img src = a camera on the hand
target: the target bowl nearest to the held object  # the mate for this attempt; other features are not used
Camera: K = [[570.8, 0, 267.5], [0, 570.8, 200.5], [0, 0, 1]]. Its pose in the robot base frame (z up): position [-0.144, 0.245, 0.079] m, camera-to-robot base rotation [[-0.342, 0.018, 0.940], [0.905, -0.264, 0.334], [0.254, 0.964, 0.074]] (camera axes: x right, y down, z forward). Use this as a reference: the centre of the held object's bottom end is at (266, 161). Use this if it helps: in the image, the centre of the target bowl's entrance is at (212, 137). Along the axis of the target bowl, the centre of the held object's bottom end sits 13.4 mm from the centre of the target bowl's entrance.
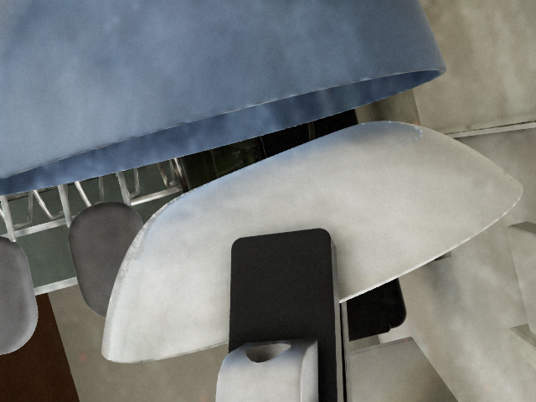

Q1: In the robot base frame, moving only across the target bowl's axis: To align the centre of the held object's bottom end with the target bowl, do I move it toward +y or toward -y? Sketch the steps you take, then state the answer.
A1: Move to the right ≈ -15.7 mm, along [-0.31, 0.95, 0.00]
Move further from the camera ≈ 28.5 mm, along [0.95, 0.31, 0.00]
y: -15.7 × 0.95 + 28.5 × 0.31 = -6.1 mm
Answer: -y

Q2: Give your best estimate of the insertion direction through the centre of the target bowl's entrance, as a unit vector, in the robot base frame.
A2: [0.00, 0.00, -1.00]

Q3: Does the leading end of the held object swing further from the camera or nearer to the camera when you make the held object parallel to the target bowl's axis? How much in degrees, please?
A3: nearer, 2°

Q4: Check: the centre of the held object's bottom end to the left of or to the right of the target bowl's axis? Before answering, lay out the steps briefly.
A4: Leading end at (266, 161), target bowl at (212, 137)
Gap along the axis ≈ 13.4 mm
Pushed straight in, it lands at (255, 120)
Its miss has a component of 45.6 px to the right
Scale that way ≈ 2.9 px/mm
Offset = 45.6 / 2.9 = 15.7 mm
Answer: right

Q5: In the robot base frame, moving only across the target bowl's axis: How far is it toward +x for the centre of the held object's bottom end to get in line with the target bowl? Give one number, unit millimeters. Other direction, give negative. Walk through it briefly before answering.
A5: Move to the right ≈ -15.7 mm, along [-0.31, 0.95, 0.00]
Move further from the camera ≈ 28.5 mm, along [0.95, 0.31, 0.00]
x: -15.7 × -0.31 + 28.5 × 0.95 = 31.9 mm
Answer: +31.9

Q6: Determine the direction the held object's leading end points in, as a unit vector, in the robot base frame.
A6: [0.07, -0.11, -0.99]

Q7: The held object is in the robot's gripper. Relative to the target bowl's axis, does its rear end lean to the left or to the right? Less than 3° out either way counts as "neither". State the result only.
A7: right

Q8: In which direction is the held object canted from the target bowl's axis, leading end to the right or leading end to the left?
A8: left

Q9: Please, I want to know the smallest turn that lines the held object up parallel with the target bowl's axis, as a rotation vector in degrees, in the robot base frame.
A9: [6, 4, 0]
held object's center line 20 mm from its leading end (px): (289, 218)
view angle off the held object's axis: 89°
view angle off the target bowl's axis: 87°
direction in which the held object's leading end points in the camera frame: [-0.37, -0.93, -0.04]
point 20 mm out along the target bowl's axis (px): (226, 189)
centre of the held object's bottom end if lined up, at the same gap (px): (221, 172)
